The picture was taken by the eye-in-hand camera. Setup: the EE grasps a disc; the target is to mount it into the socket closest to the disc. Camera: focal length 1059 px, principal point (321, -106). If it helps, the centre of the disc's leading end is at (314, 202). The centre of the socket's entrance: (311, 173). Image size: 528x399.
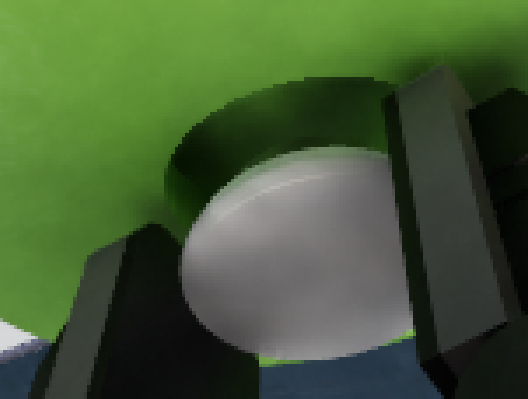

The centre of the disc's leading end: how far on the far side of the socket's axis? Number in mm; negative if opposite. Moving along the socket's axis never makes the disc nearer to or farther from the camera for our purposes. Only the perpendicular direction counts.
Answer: -0.1
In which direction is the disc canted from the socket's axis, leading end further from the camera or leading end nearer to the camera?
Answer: Further
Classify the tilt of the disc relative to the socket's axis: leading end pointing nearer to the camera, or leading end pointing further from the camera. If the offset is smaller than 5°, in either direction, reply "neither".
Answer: Further
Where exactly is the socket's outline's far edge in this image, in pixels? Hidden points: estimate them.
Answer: (325, 250)
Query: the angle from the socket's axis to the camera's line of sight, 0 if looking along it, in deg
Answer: 55°
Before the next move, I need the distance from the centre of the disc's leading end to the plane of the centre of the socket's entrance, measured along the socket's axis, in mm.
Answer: 3.7 mm
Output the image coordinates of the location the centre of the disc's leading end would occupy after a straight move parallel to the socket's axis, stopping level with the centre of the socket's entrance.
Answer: (309, 173)
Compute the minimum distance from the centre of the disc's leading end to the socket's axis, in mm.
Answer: 0.2 mm
